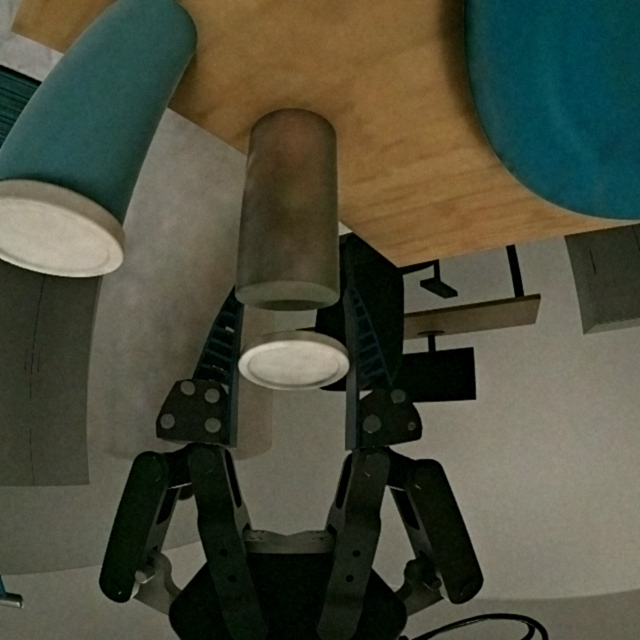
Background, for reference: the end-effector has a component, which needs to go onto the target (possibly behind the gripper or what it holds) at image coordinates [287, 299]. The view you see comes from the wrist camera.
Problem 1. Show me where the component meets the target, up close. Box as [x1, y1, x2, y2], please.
[190, 230, 370, 410]
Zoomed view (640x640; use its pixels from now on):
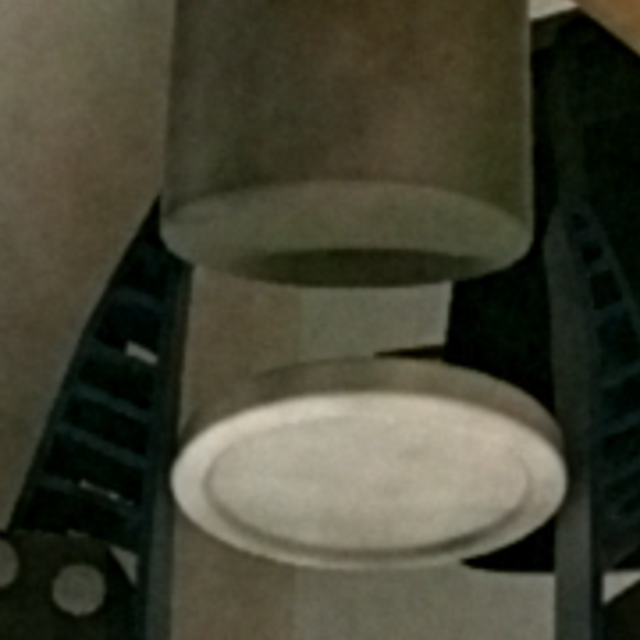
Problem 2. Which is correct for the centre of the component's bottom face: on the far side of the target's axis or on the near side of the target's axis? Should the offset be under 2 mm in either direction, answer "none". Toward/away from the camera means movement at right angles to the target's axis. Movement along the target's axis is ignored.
far side
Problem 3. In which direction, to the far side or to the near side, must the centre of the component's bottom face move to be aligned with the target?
near side
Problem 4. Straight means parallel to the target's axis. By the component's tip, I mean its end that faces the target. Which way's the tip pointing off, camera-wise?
Away from the camera.
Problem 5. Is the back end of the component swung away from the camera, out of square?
No
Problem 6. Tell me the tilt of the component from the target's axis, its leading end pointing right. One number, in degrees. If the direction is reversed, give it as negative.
0
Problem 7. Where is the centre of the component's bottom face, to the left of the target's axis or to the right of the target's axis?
right
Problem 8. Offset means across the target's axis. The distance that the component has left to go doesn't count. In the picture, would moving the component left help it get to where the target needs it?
Yes
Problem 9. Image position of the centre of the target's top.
(346, 245)
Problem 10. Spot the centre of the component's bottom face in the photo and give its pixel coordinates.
(370, 456)
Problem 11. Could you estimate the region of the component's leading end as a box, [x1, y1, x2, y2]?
[177, 352, 563, 534]
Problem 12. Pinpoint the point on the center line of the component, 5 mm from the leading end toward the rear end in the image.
(369, 498)
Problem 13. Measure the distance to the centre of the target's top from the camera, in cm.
12.1 cm
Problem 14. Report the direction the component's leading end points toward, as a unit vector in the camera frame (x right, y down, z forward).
[-0.03, -0.83, 0.56]
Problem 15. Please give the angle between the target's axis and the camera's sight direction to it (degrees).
74
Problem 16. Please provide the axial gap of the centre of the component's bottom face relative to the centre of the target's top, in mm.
20.8
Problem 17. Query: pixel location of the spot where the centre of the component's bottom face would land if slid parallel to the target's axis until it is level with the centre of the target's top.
(371, 271)
